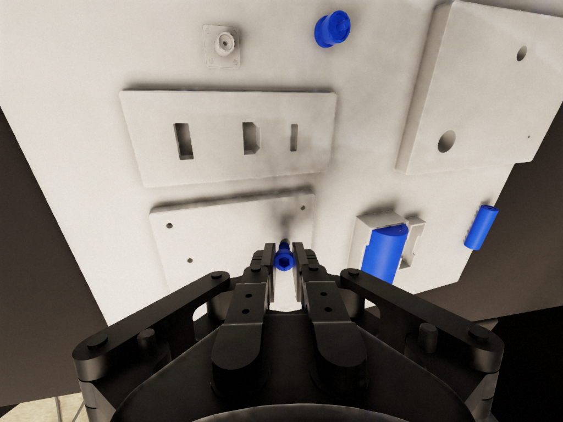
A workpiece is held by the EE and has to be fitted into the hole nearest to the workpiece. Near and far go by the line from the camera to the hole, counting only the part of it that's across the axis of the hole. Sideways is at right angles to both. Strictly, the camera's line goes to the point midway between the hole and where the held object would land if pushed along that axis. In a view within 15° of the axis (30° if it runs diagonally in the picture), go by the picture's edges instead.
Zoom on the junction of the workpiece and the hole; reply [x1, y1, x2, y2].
[240, 190, 340, 290]
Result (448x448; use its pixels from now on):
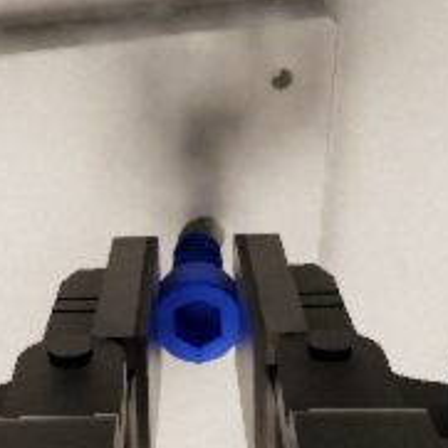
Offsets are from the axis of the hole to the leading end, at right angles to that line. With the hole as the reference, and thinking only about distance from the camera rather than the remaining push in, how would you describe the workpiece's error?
Closer to the camera than the target
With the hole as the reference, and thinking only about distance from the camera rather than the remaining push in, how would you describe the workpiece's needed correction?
Further from the camera
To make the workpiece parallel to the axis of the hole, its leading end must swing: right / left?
left
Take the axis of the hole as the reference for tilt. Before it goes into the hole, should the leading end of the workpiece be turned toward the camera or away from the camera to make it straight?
toward
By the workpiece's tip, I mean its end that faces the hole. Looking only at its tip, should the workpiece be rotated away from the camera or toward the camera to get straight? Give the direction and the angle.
Toward the camera, 23°
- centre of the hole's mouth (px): (202, 239)
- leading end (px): (197, 254)
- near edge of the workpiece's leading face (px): (187, 233)
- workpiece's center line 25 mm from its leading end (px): (197, 314)
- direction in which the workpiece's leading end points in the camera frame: [0.01, -0.20, 0.98]
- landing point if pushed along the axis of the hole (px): (189, 241)
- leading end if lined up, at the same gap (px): (210, 252)
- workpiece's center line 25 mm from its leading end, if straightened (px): (251, 350)
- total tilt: 25 deg
